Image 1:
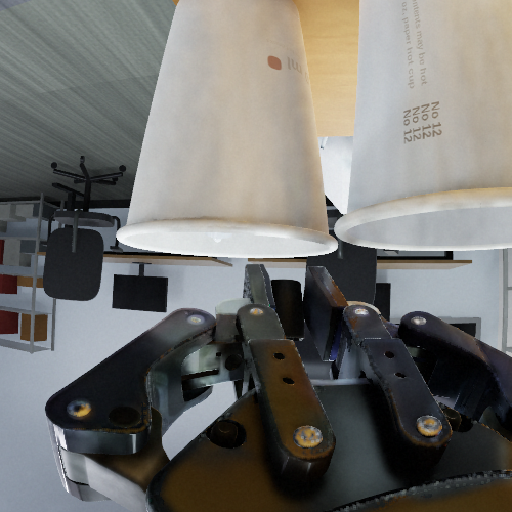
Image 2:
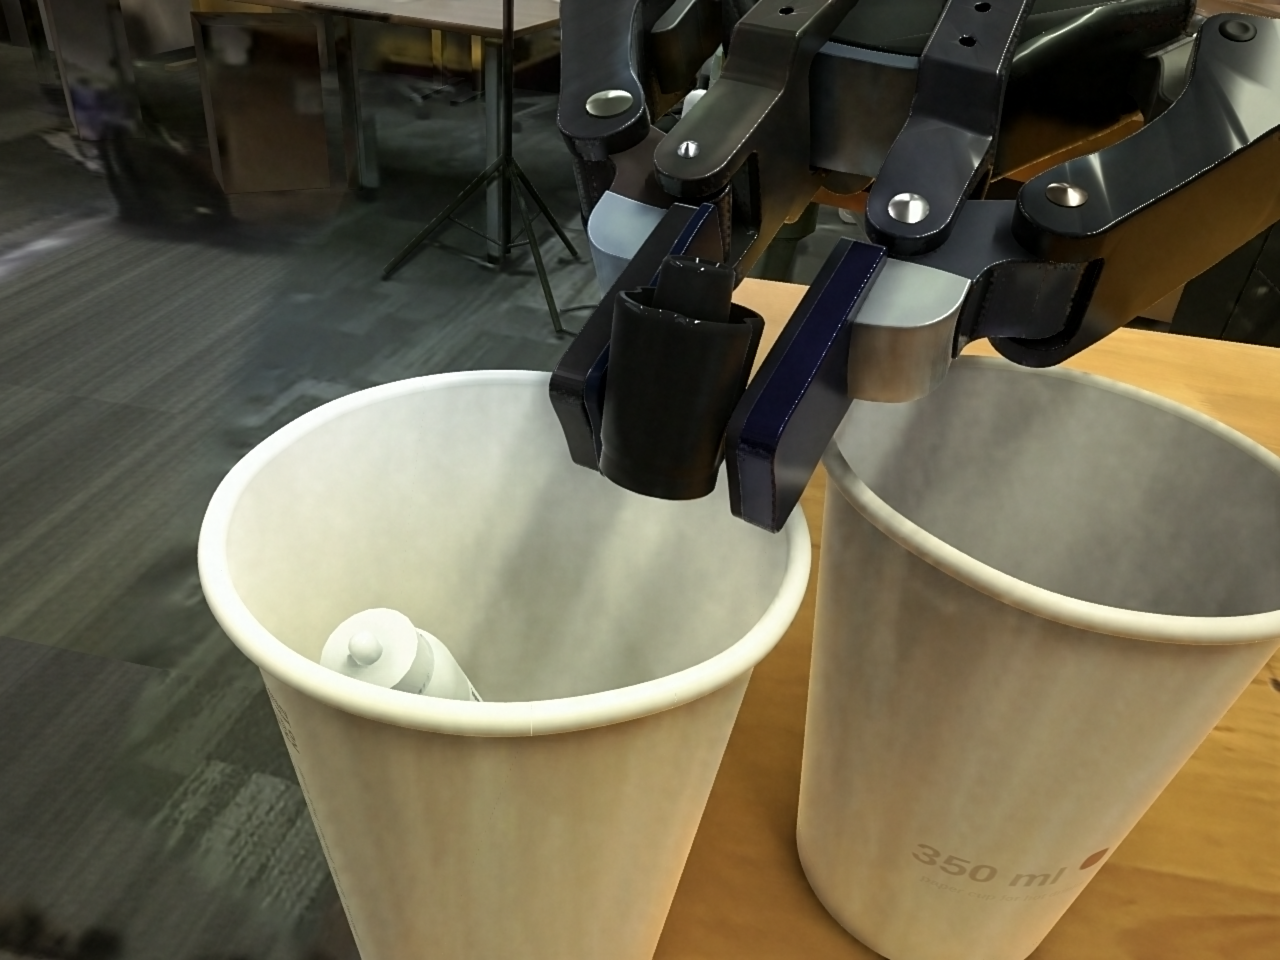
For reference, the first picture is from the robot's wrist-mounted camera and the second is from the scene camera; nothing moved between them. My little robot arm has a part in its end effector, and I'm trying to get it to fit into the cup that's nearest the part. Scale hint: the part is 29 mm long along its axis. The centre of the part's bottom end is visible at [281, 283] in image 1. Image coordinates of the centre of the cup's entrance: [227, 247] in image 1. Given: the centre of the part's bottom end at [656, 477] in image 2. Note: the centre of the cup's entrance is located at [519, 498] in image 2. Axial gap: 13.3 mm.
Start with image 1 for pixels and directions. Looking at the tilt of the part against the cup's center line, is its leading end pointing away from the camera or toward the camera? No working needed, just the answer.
away
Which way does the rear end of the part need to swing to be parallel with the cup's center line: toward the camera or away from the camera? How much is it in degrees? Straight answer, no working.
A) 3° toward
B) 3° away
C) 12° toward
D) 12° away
D
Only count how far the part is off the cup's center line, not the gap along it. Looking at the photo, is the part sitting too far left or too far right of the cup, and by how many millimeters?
Too far right, 22.8 mm
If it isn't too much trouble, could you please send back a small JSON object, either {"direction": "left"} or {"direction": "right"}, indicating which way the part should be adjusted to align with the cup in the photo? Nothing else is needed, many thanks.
{"direction": "left"}
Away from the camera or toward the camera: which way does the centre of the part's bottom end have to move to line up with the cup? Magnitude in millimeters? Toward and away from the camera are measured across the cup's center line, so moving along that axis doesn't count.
toward, 4.8 mm
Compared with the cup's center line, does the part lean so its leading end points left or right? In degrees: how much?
left, 1°
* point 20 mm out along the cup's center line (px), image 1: [225, 297]
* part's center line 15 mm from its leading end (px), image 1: [281, 319]
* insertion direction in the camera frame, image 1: [0.04, -0.99, 0.15]
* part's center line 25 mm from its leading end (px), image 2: [694, 291]
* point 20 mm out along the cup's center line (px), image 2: [521, 378]
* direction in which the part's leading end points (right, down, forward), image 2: [-0.18, 0.91, 0.36]
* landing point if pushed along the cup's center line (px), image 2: [648, 557]
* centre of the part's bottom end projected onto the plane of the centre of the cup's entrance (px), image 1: [282, 250]
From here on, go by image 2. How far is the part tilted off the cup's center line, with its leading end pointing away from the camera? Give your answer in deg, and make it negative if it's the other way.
-10
